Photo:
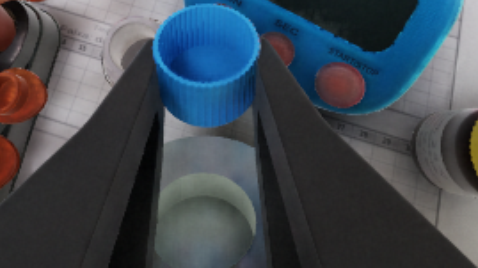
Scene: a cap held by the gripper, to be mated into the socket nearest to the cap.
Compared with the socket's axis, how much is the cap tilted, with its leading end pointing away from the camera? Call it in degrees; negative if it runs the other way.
12.0
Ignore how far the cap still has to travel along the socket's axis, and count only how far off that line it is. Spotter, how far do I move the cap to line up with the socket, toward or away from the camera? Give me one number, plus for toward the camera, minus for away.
+10.9 mm
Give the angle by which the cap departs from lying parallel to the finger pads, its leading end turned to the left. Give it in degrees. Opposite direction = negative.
0.0
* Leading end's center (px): [207, 84]
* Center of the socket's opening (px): [202, 219]
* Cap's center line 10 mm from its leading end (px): [206, 55]
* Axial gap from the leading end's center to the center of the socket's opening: 29.3 mm
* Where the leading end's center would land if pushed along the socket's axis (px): [209, 176]
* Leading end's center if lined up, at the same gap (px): [199, 124]
